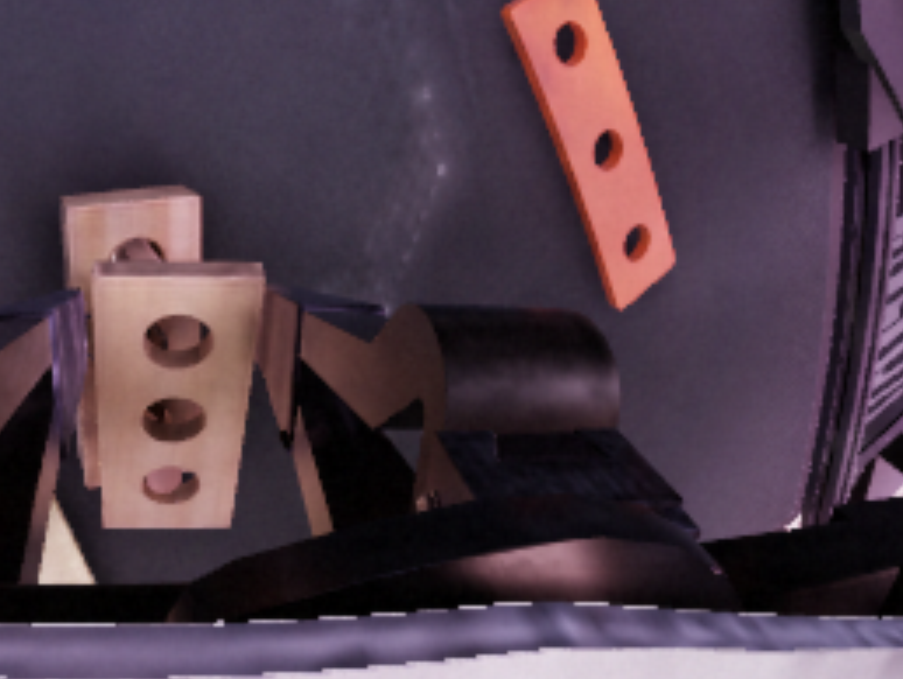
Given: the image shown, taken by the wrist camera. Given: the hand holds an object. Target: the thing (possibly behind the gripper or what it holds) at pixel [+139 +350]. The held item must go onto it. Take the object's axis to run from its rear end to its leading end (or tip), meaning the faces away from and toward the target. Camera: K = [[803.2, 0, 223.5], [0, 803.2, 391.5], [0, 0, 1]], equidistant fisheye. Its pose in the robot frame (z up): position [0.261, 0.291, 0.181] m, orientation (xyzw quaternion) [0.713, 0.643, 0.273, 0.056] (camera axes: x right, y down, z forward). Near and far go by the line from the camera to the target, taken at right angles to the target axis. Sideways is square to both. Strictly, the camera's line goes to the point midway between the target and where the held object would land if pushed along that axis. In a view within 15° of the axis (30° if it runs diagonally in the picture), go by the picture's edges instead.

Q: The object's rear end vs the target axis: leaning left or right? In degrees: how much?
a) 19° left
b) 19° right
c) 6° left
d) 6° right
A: a
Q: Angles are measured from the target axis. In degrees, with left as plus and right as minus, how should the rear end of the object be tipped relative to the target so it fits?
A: -19°
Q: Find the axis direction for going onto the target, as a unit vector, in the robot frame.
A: [0.00, 0.00, -1.00]
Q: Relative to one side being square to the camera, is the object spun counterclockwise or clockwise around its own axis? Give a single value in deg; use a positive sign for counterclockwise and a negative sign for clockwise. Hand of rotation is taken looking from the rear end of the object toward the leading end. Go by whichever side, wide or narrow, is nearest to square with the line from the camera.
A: -4
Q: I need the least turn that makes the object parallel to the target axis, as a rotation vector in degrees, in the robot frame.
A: [-14, -17, 0]
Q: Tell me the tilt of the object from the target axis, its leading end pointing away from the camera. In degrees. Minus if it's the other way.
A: -11
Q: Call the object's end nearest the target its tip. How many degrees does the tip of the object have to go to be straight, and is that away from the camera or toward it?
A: 11°, away from the camera
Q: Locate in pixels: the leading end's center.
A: (170, 404)
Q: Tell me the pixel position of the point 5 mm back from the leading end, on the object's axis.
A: (171, 422)
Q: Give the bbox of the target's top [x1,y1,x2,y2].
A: [65, 194, 202, 490]
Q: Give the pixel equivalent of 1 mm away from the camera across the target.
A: 3.9
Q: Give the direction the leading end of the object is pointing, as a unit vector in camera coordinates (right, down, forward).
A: [-0.08, -0.70, 0.71]
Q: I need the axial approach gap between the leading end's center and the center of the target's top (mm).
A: 26.5
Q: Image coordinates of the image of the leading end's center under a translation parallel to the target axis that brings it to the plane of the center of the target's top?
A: (140, 352)
